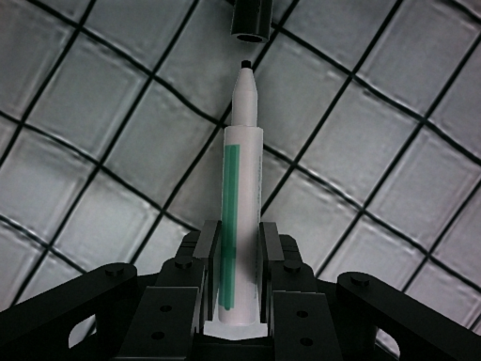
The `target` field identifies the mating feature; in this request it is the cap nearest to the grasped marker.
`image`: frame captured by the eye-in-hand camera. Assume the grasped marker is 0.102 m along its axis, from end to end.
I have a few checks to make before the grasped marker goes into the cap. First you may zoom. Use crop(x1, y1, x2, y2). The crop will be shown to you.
crop(160, 10, 290, 140)
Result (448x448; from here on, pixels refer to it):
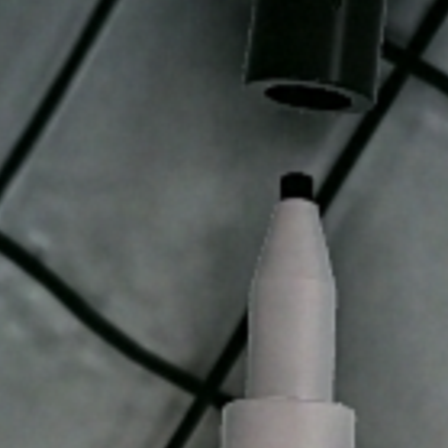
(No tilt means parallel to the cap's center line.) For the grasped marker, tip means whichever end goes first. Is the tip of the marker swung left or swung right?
It's swung left.
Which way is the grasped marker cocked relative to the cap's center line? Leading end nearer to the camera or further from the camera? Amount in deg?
further, 11°
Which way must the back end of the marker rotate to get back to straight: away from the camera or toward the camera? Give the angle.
Away from the camera, 11°
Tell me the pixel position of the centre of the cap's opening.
(308, 98)
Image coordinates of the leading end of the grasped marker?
(297, 178)
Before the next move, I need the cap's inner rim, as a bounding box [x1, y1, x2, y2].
[265, 85, 351, 109]
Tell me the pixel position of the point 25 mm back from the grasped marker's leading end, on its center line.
(289, 391)
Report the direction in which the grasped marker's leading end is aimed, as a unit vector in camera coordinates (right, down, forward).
[0.04, -1.00, 0.06]
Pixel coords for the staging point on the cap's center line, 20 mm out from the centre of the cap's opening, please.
(287, 271)
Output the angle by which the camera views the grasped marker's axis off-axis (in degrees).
70°
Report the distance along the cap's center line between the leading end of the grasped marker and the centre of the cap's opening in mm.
9.6 mm
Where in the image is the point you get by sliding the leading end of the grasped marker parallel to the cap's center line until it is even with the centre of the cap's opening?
(307, 93)
